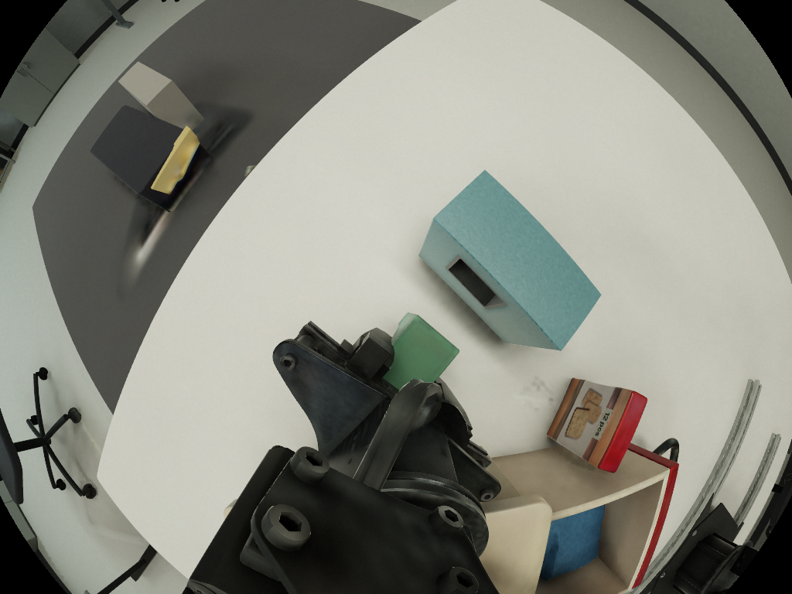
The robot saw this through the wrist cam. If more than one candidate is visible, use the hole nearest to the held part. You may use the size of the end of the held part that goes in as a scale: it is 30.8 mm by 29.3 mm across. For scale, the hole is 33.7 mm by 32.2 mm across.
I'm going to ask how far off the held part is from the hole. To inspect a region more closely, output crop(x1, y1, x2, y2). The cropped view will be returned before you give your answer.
crop(370, 210, 560, 400)
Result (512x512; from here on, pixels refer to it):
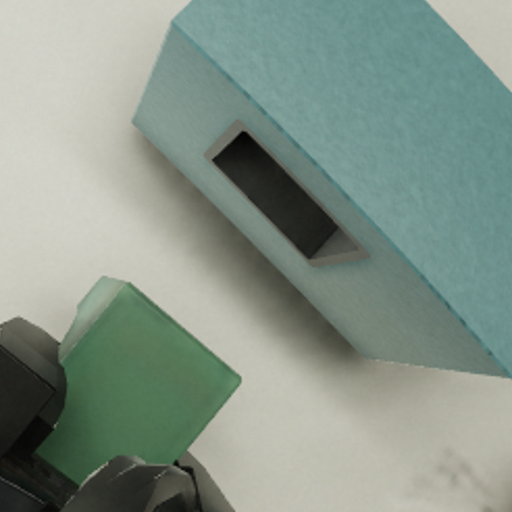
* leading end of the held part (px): (169, 323)
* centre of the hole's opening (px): (280, 201)
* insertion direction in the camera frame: [0.71, -0.70, 0.08]
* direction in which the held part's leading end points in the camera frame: [0.64, -0.77, 0.08]
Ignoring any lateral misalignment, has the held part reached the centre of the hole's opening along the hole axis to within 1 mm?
no
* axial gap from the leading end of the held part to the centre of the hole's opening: 34.8 mm
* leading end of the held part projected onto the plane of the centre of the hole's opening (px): (286, 199)
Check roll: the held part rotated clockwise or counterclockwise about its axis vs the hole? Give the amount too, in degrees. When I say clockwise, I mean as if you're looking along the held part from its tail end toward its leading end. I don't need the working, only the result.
clockwise, 7°
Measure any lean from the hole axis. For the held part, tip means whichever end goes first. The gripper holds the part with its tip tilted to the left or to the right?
The tip is tilted to the left.
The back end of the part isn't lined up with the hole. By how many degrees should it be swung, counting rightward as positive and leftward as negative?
-5°
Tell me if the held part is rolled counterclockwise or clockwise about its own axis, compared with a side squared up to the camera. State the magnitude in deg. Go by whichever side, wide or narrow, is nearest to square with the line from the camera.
clockwise, 14°
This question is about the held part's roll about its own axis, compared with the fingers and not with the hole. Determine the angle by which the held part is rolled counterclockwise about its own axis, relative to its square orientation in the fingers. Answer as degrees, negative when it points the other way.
0
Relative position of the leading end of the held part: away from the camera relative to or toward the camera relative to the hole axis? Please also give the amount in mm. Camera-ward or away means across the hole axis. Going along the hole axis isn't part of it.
toward, 3.9 mm
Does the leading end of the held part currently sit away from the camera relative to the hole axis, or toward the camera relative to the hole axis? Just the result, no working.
toward
